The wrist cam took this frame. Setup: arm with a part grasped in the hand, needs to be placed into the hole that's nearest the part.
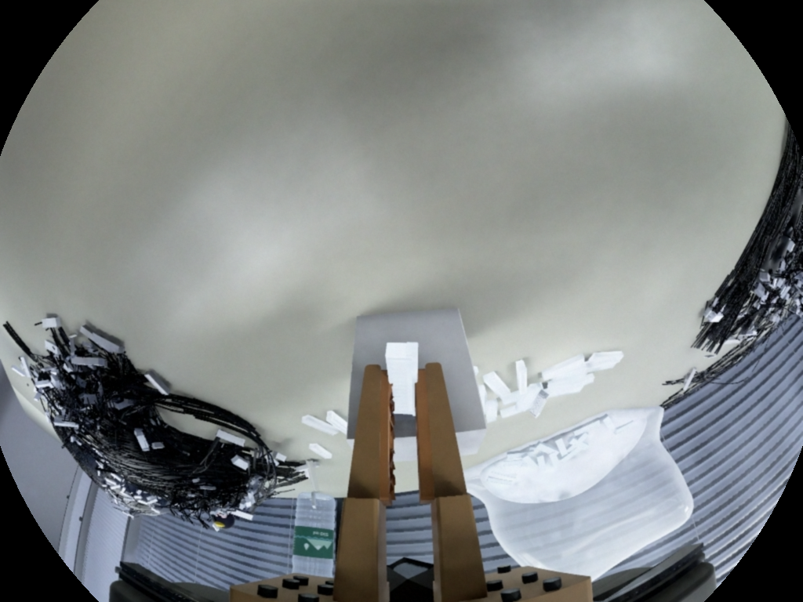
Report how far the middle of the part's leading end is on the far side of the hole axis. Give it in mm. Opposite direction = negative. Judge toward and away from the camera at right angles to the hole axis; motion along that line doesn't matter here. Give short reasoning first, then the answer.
Leading end at [405, 409], hole at [400, 411]
Gap along the axis ≈ 7.7 mm
Pushed straight in, it lands at [406, 419]
Its miss has a component of 8.7 px towards the camera
Scale that way ≈ 2.54 px/mm
Offset = 8.7 / 2.54 = 3.4 mm
So: -3.4
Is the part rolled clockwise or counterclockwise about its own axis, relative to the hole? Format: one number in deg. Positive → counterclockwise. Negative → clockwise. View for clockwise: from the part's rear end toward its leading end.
-6
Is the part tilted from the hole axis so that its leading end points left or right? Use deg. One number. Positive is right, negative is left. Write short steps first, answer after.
Leading end at [405, 409]
30 mm back along its center line: [401, 352]
If it were straight, that would be at [398, 351]
The difference has a component of 3.8 px right
At about 4.18 px/mm, that's 3.8 / 4.18 = 0.9 mm
Its rear end leans asin(0.9 / 30) = 2° that way, so its leading end points left
So: -2
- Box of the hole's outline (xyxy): [385, 401, 414, 421]
